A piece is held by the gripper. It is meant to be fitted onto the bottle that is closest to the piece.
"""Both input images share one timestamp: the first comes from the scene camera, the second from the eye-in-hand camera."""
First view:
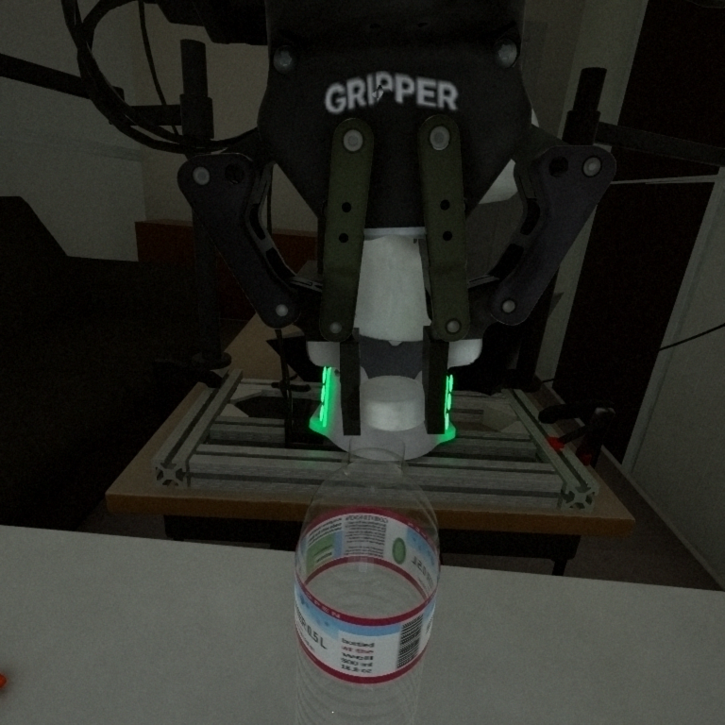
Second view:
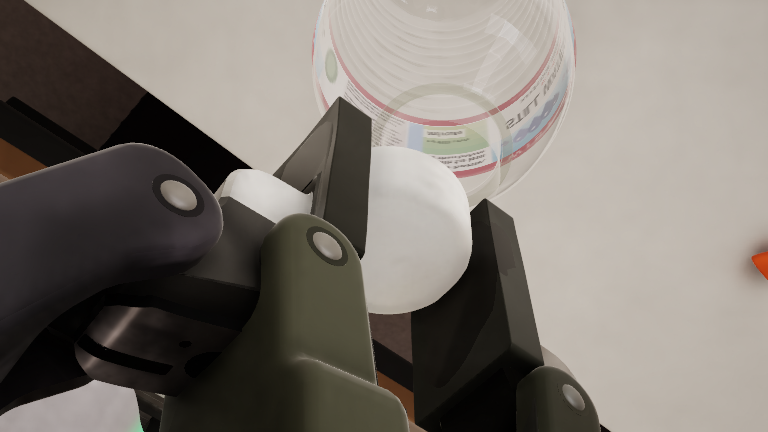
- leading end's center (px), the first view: [391, 413]
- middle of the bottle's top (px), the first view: [377, 443]
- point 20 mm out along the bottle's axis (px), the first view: [382, 398]
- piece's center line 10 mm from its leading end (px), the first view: [391, 391]
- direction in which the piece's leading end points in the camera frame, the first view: [0.02, 0.93, 0.37]
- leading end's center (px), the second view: [387, 215]
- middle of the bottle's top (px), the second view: [438, 176]
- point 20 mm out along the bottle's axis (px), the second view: [434, 235]
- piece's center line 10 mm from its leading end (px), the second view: [387, 249]
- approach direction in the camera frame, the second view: [0.09, -0.52, 0.85]
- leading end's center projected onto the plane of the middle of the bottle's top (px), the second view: [392, 187]
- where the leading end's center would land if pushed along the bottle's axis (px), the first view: [389, 435]

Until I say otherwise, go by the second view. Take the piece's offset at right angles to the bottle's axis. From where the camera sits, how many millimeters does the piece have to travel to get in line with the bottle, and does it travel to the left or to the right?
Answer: 8 mm, to the right

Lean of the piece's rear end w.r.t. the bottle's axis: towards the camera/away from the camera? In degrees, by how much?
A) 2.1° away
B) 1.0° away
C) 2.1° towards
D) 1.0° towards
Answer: A

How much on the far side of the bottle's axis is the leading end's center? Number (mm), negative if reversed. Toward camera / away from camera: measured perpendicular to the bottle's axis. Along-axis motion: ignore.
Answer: 3

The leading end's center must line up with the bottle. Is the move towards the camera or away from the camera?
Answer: towards

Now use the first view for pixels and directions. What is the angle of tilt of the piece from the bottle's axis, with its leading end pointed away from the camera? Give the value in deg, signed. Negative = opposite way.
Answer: 1.6

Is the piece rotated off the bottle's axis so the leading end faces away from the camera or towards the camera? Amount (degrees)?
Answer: away, 1.6°

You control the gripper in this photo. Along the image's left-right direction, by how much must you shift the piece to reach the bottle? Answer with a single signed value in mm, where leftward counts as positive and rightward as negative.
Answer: +4 mm

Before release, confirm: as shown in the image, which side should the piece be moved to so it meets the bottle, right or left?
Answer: Left
